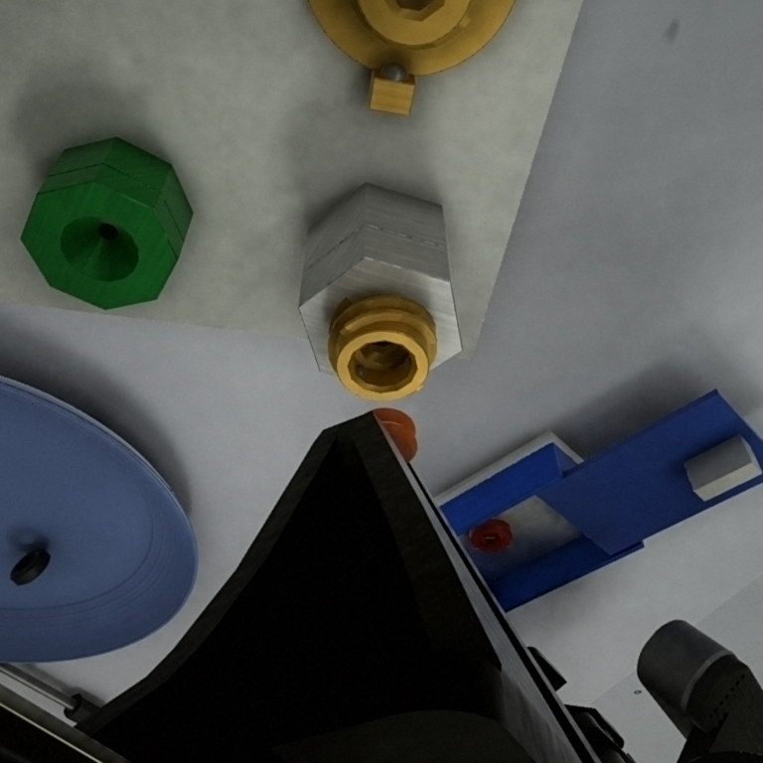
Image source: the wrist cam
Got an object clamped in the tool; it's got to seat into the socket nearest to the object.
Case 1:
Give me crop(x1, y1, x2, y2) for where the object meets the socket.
crop(240, 240, 470, 470)
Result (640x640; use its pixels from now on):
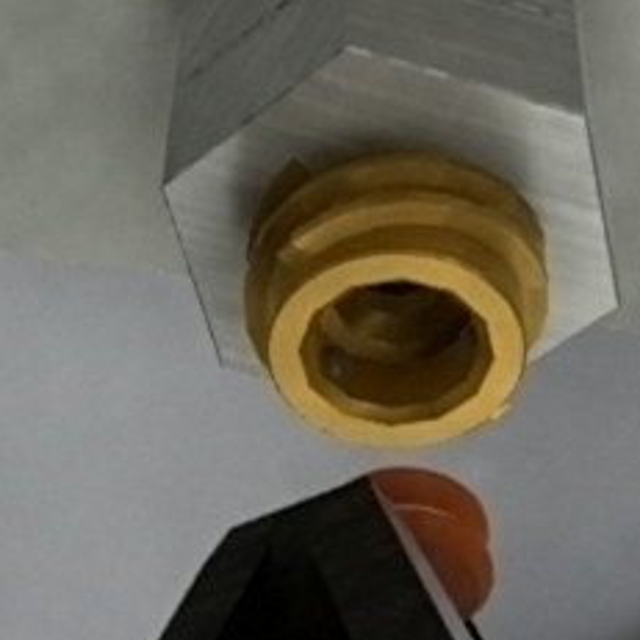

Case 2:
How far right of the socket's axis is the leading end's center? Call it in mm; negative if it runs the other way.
0.1

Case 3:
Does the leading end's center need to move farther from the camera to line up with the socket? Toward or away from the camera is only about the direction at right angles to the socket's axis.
yes

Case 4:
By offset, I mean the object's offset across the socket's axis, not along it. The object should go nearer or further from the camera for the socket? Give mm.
Further, 5.0 mm.

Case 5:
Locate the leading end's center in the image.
(398, 520)

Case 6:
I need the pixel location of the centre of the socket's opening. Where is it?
(396, 353)

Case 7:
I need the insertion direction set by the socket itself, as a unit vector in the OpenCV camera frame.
[0.00, -0.67, 0.74]

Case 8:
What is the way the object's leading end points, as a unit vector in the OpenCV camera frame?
[-0.05, -0.65, 0.76]

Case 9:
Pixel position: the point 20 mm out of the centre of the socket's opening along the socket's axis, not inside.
(397, 542)

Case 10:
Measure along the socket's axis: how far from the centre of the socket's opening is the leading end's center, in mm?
22.8 mm

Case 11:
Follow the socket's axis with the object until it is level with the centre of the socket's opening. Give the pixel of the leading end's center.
(396, 303)

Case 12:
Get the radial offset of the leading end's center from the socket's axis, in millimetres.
5.0 mm
